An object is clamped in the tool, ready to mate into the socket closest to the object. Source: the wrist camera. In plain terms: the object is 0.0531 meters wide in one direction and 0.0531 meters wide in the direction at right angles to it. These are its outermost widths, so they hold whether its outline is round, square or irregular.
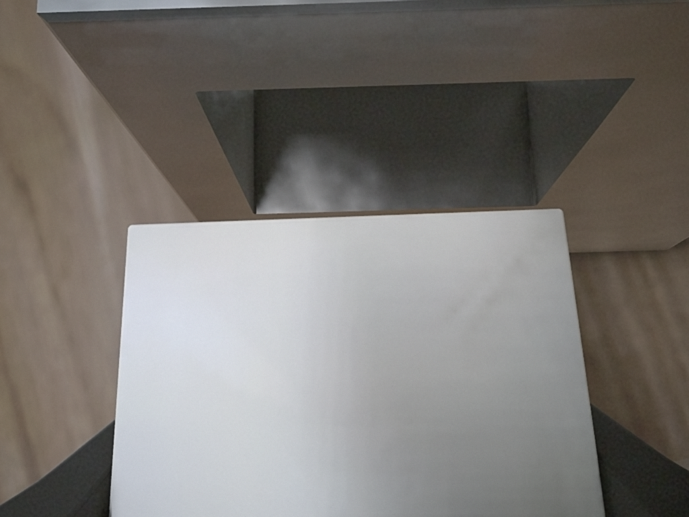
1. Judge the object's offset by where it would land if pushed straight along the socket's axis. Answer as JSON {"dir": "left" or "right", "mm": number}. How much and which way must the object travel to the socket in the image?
{"dir": "right", "mm": 9.2}

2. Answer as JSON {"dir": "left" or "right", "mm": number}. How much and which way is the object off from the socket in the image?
{"dir": "left", "mm": 9.2}

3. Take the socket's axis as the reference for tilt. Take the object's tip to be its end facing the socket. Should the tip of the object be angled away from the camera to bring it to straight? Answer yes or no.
no

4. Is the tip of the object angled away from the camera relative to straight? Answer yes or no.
yes
